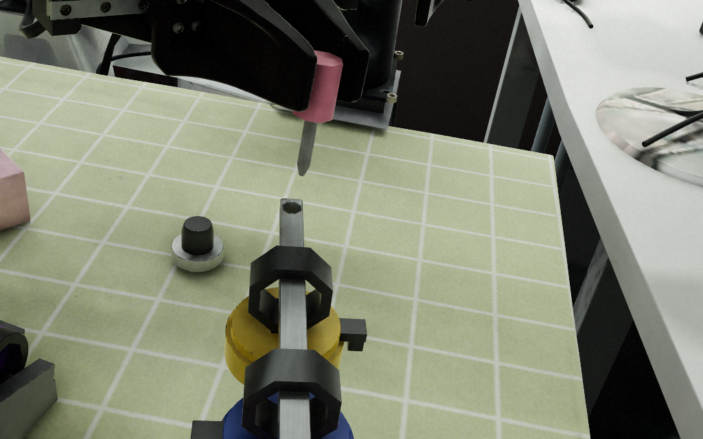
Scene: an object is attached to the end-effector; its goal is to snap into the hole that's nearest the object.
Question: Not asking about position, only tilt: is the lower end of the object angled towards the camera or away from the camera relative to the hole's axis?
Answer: towards

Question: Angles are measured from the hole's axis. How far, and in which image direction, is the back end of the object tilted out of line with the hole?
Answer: 4° to the right

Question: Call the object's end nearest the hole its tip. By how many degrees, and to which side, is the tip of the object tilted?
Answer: 4° to the left

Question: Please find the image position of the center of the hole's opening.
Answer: [291, 207]

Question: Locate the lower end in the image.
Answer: [301, 175]

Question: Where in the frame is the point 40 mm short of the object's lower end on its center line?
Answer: [318, 78]

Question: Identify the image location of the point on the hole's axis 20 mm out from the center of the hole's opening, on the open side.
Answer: [295, 165]

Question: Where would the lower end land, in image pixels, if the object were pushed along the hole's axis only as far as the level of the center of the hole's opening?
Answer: [298, 208]

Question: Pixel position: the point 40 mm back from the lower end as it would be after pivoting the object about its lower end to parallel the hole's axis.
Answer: [311, 82]

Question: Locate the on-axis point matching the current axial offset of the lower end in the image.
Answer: [295, 174]
